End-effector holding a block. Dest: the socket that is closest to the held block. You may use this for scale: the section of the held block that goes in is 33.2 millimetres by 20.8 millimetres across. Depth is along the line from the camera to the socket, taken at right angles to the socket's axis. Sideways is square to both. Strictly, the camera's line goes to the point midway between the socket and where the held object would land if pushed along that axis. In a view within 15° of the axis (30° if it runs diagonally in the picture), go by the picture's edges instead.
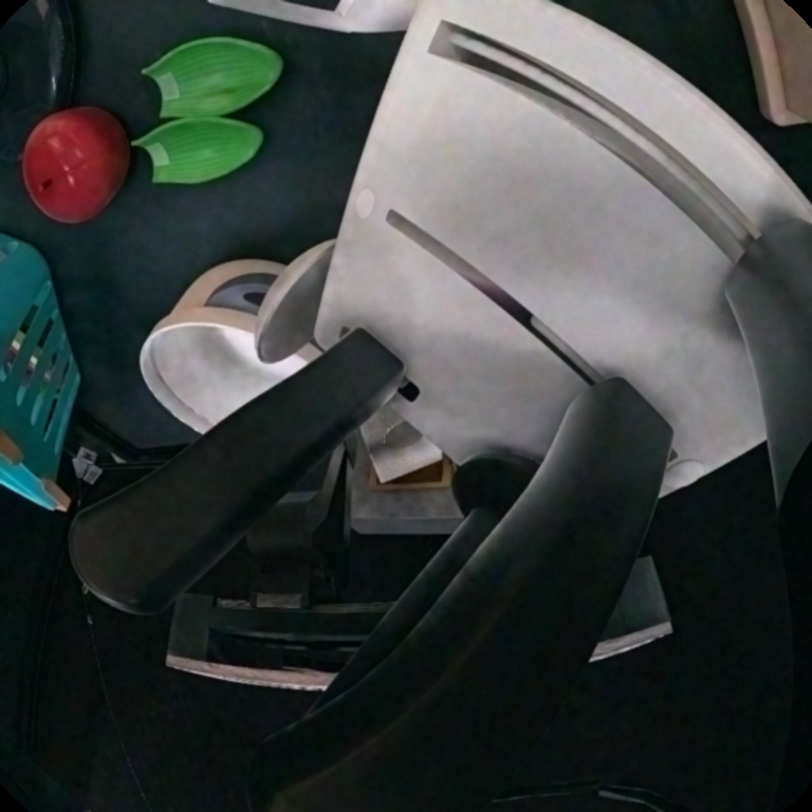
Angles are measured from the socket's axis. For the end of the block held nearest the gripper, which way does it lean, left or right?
right
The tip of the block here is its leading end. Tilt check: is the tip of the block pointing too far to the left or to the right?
left
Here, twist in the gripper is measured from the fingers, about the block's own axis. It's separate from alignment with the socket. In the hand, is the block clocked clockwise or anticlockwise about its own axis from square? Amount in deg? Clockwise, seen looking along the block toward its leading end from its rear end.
17.6° anticlockwise
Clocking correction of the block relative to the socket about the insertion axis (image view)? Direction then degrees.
CW 27.3 deg
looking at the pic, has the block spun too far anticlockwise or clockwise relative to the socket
anticlockwise
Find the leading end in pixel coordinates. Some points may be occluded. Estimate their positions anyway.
(405, 455)
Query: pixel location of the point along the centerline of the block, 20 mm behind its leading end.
(400, 433)
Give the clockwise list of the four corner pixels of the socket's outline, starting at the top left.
(381, 445), (444, 440), (442, 481), (376, 484)
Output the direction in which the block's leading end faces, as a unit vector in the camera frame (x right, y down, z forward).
[0.12, 0.62, 0.78]
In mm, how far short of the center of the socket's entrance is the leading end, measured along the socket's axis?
8.5 mm
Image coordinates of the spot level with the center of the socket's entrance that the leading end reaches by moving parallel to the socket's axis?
(410, 462)
